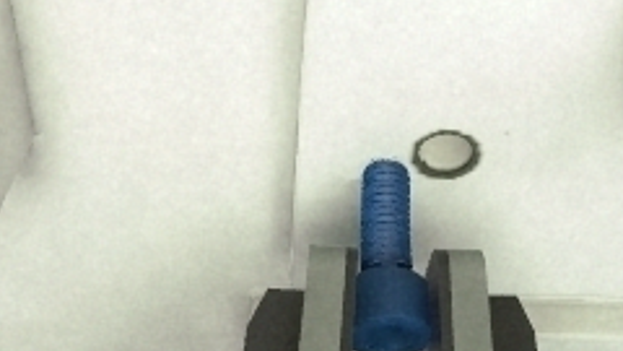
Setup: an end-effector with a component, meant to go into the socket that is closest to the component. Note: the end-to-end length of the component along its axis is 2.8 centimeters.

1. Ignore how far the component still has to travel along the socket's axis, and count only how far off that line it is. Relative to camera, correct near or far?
Near

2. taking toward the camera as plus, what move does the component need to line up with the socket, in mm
+3.0 mm

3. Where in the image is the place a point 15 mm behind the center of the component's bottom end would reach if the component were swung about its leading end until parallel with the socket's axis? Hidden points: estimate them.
(386, 252)

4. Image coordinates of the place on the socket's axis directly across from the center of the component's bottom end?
(445, 158)

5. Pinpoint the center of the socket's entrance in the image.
(445, 155)

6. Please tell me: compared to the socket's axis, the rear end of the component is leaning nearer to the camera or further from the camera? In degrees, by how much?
3.6° further

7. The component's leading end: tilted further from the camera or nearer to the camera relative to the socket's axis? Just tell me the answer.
Nearer

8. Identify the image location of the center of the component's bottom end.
(386, 174)
